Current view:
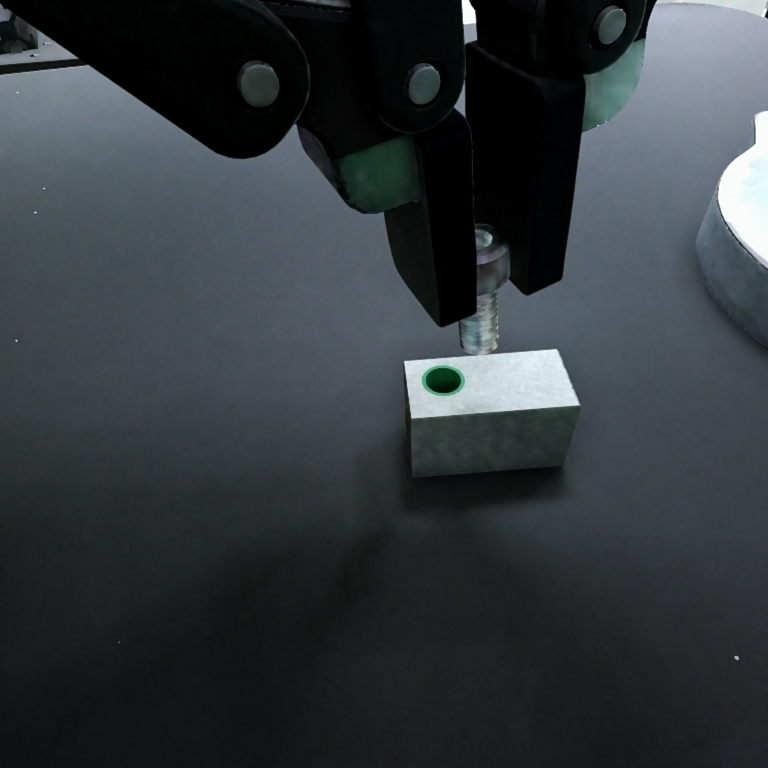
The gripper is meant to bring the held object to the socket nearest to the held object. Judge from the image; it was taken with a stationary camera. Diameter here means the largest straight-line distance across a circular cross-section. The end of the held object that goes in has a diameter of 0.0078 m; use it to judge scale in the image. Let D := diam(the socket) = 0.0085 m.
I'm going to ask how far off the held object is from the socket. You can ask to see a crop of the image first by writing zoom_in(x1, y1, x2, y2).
zoom_in(380, 280, 560, 460)
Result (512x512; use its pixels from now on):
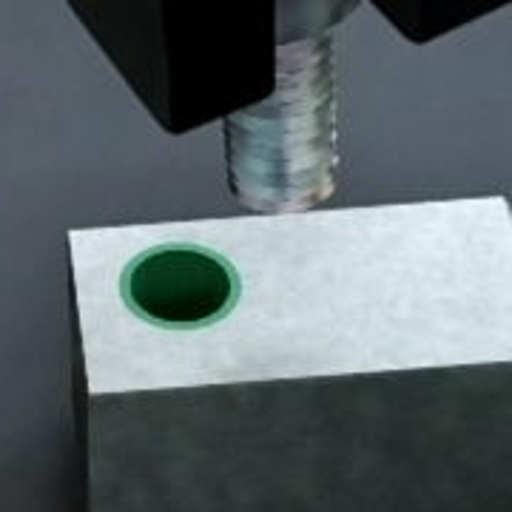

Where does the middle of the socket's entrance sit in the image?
(179, 285)

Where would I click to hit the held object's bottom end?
(282, 177)

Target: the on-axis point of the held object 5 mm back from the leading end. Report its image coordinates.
(279, 124)

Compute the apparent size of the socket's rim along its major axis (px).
102

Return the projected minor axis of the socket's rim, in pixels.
73

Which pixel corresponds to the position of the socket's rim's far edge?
(183, 249)

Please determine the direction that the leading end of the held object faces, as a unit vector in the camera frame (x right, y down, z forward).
[0.16, 0.70, 0.70]

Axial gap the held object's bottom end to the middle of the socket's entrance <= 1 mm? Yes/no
no

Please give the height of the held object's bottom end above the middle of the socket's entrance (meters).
0.0181

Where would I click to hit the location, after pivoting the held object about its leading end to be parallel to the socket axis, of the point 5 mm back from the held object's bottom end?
(287, 124)

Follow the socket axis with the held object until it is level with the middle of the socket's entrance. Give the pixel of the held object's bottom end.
(265, 342)

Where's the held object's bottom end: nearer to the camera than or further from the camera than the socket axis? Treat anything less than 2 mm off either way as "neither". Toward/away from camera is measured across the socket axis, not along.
nearer

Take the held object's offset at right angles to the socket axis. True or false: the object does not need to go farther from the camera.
False

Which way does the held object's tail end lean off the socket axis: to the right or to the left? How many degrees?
7 degrees left

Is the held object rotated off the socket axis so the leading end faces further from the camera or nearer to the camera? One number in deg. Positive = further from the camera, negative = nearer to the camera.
-1

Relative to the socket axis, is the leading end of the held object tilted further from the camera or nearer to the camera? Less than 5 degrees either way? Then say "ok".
ok

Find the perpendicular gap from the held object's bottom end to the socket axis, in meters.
0.0094
